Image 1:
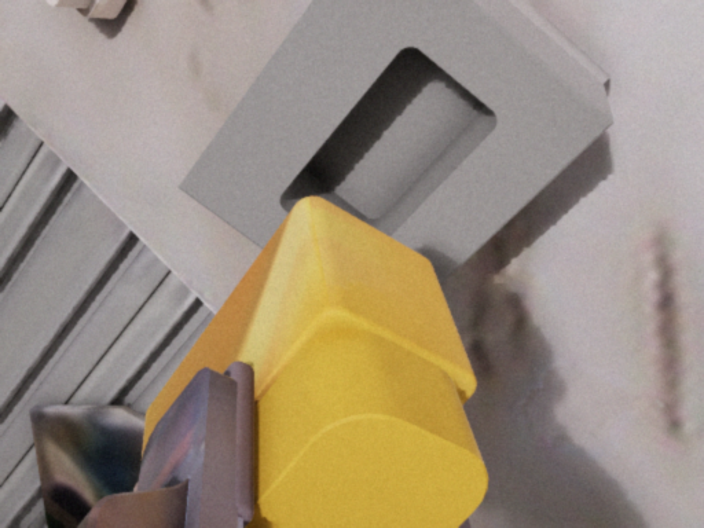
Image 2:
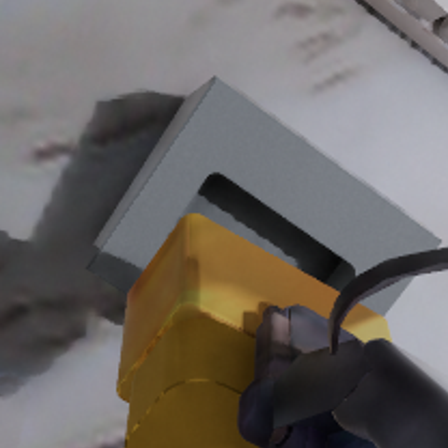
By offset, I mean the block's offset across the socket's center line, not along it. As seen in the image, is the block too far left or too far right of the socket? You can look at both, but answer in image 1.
Too far left
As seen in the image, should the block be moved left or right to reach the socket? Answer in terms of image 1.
Right
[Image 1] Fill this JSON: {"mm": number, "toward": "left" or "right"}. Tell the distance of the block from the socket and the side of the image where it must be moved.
{"mm": 6.9, "toward": "right"}
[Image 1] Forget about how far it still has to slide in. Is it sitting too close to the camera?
No
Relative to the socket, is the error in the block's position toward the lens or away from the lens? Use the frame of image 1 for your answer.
Away from the lens
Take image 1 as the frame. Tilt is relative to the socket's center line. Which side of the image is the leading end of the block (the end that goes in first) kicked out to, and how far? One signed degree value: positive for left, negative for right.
17°
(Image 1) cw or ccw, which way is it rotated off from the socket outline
ccw
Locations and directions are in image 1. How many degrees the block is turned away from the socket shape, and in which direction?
2° counterclockwise
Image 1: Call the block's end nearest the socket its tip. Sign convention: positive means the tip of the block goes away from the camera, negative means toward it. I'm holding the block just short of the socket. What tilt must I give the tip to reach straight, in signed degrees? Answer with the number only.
-6
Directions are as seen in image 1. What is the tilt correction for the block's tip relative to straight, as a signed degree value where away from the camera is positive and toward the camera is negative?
-6°
